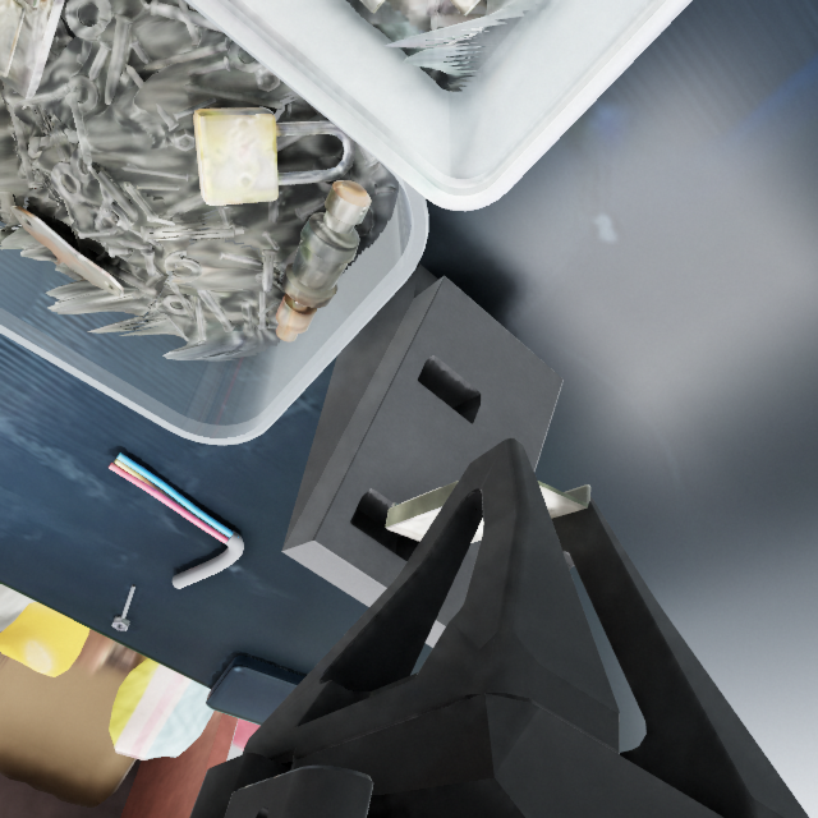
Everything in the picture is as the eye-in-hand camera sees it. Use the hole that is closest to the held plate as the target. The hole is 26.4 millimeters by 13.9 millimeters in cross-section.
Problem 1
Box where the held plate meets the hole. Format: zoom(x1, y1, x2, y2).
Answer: zoom(310, 370, 660, 720)
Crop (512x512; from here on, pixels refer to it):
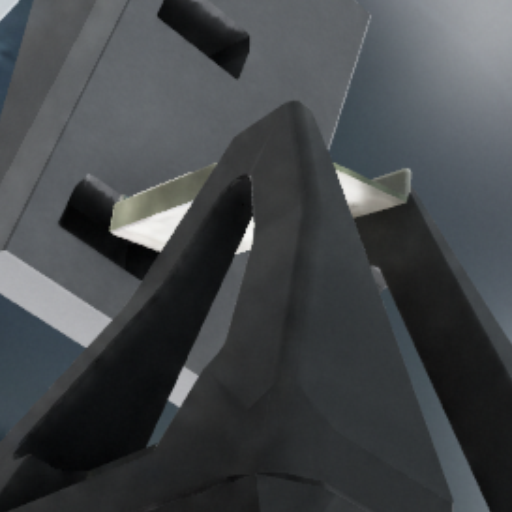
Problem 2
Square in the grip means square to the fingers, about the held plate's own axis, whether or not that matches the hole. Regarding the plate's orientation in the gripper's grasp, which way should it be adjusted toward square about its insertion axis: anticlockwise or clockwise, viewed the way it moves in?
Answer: Clockwise
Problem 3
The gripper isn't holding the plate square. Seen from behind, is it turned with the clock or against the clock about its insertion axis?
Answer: It's turned against the clock.
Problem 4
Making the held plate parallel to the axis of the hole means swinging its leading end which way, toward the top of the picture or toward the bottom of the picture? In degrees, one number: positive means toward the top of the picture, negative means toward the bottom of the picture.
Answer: 1
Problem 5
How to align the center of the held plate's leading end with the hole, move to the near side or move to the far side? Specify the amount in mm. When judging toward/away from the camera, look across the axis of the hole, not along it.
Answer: 6.1 mm to the far side
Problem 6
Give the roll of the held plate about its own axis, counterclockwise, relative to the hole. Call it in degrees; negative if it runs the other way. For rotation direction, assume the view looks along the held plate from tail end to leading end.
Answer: 13
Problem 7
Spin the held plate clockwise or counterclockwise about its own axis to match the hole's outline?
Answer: Clockwise
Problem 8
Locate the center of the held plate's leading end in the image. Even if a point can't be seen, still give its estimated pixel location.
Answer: (156, 230)
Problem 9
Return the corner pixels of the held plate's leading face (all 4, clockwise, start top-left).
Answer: (114, 193), (201, 227), (196, 265), (107, 232)
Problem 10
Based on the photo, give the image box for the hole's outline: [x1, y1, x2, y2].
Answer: [58, 176, 171, 288]
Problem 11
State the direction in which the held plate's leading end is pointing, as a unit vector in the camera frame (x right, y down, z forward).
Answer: [-0.56, 0.33, 0.76]
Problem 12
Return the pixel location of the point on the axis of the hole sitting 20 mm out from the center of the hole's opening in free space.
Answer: (174, 212)
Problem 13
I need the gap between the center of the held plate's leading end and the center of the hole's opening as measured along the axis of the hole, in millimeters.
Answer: 20.7
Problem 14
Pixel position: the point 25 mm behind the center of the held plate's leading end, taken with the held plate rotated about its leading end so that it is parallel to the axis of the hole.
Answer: (238, 205)
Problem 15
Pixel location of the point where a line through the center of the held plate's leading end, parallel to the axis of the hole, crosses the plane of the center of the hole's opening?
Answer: (99, 247)
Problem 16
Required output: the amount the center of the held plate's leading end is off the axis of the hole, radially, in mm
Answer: 6.5
